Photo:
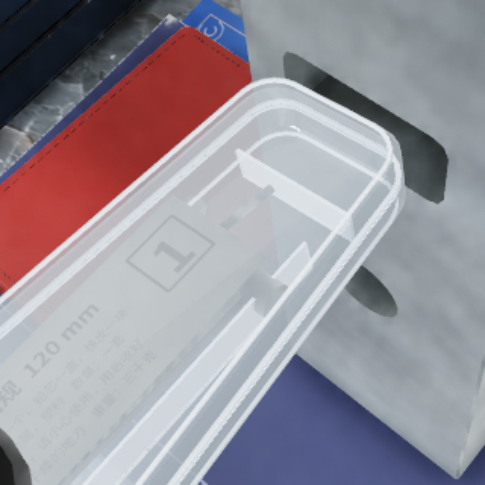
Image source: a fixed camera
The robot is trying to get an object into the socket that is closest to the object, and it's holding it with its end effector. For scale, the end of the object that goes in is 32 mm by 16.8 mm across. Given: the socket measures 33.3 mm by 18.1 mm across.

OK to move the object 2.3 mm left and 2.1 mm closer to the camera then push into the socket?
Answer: No. That move goes the wrong way. Turn the object 7° clockwise, as seen from its rear end. Move the object 2.3 mm right and 2.1 mm closer to the camera. Then guide it straight in.
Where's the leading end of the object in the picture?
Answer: (343, 126)
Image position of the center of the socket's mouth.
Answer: (361, 127)
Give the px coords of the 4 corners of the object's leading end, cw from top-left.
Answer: (276, 65), (404, 130), (410, 189), (290, 123)
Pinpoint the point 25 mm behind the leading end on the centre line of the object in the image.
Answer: (245, 229)
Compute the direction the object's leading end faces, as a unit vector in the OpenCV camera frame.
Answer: [0.66, -0.65, 0.37]
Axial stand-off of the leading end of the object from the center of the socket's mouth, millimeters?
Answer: 1.2 mm
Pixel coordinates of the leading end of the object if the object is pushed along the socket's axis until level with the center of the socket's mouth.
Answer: (347, 121)
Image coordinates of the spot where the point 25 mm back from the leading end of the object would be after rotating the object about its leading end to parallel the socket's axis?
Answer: (243, 228)
